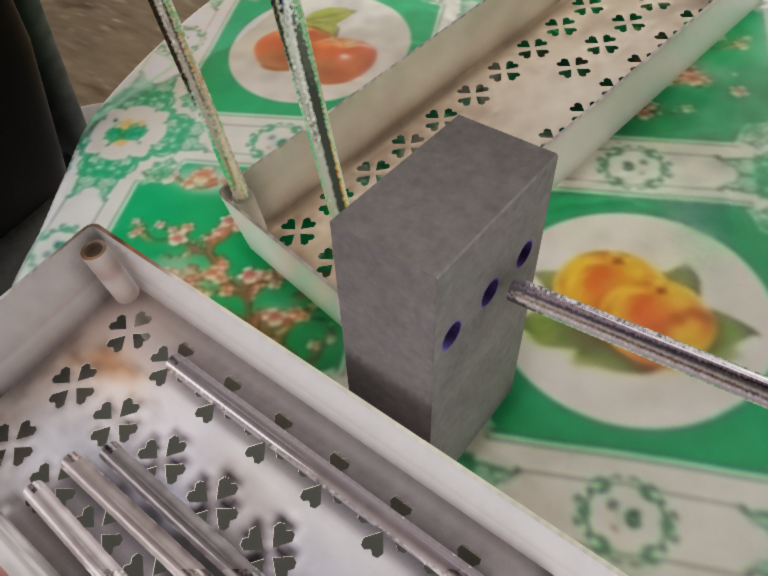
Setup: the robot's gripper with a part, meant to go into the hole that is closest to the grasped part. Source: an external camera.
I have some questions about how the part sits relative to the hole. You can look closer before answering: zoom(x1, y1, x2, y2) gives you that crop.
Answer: zoom(450, 210, 590, 350)
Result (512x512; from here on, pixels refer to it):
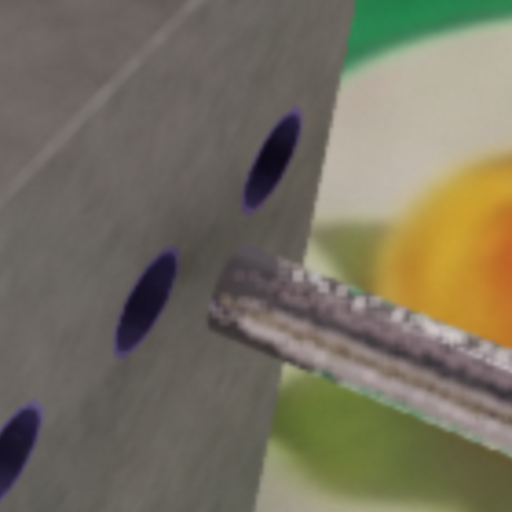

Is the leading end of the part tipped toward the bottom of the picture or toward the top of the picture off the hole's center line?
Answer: Down

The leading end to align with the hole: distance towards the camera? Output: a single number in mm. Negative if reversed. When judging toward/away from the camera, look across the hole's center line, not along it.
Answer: 2.5

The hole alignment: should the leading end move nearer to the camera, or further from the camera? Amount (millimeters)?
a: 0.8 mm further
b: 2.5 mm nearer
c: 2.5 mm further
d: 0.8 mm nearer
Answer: b

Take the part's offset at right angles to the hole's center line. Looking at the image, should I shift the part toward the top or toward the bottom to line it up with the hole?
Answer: Shift it toward the bottom of the image.

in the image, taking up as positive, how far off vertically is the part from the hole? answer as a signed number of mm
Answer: +4.1 mm

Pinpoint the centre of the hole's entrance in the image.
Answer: [146, 302]

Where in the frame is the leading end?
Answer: [229, 288]

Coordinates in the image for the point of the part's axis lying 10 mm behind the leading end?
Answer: [344, 334]

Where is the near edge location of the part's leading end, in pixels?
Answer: [217, 281]

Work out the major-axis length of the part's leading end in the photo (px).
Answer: 93 px

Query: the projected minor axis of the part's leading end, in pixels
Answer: 26 px

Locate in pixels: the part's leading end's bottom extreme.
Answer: [210, 331]

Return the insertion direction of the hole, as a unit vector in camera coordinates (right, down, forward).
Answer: [-0.79, -0.44, 0.43]

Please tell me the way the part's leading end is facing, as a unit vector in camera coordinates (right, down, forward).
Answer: [-0.82, -0.37, 0.44]

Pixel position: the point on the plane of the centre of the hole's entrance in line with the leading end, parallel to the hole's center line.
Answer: [178, 262]

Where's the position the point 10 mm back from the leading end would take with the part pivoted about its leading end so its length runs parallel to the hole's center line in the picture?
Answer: [339, 344]
